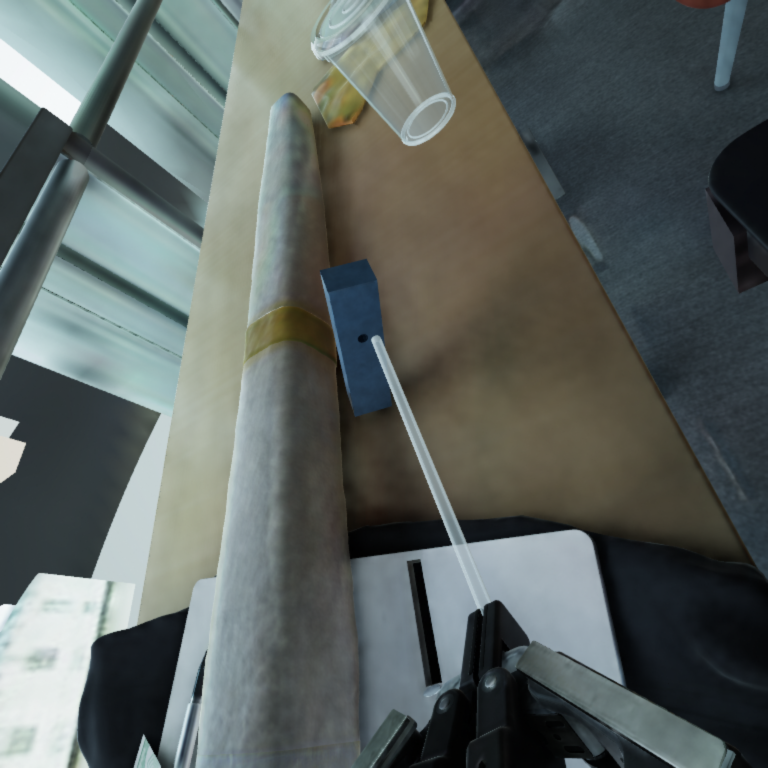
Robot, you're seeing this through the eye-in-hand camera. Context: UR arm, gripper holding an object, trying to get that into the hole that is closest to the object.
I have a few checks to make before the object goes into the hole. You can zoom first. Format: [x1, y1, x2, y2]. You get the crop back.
[310, 280, 410, 380]
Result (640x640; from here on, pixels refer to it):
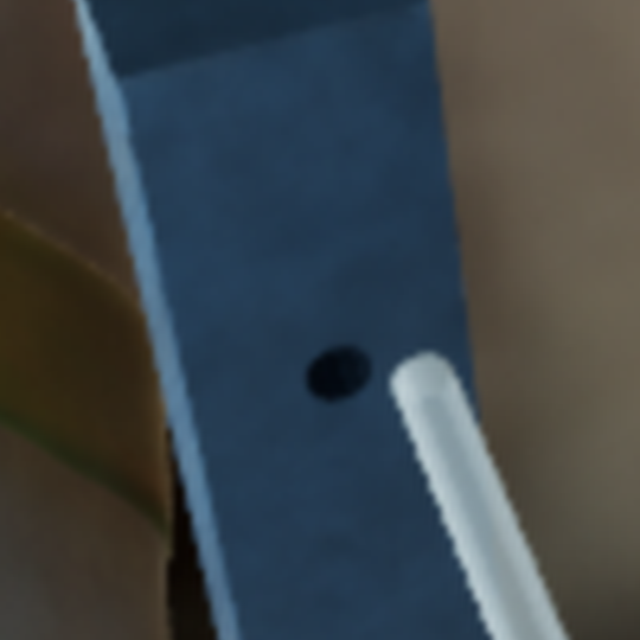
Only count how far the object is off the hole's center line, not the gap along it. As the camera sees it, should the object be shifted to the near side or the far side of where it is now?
the near side
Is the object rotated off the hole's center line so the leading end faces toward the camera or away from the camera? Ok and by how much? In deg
Toward, 1°
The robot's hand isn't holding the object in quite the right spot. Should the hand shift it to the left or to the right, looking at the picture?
It should shift it to the left.
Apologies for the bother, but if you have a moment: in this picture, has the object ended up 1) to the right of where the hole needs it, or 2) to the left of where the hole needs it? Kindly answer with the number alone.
1
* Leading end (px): x=422, y=377
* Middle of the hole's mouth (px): x=338, y=374
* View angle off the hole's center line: 43°
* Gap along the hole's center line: 1.2 mm
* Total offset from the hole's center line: 8.1 mm
